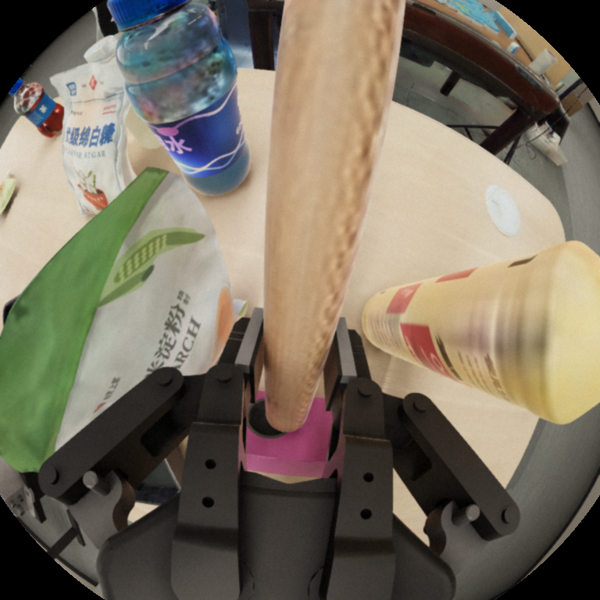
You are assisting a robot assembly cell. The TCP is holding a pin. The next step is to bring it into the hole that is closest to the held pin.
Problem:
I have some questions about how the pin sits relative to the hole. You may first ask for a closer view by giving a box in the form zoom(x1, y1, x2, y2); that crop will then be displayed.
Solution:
zoom(170, 290, 400, 520)
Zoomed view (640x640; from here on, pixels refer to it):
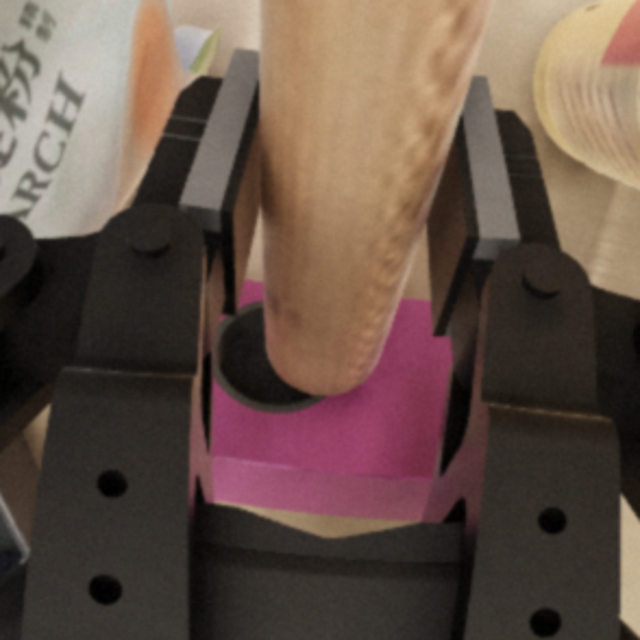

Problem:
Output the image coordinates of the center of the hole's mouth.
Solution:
(276, 353)

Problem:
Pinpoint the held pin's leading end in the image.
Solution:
(323, 344)

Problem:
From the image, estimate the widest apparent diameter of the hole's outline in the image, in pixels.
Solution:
120 px

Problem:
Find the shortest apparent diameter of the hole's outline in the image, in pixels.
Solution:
98 px

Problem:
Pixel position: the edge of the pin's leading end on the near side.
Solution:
(319, 397)

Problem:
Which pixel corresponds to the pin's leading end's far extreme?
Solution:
(327, 295)

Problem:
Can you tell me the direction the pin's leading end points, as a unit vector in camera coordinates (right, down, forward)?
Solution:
[-0.10, 0.75, 0.66]

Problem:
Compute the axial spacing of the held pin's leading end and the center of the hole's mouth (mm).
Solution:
5 mm

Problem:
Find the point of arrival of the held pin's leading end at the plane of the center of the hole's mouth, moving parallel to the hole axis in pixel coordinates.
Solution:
(321, 354)

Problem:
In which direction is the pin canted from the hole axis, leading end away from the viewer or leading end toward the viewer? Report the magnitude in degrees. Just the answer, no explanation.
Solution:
away, 10 degrees

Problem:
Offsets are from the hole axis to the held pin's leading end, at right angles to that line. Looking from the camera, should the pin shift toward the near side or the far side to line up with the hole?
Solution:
Near side

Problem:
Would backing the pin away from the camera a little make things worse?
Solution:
Yes

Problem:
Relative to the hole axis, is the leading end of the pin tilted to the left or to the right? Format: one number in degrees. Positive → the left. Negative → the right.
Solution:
-1

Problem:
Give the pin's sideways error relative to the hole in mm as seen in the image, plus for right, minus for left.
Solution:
+11 mm

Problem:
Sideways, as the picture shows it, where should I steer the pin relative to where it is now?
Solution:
Further left
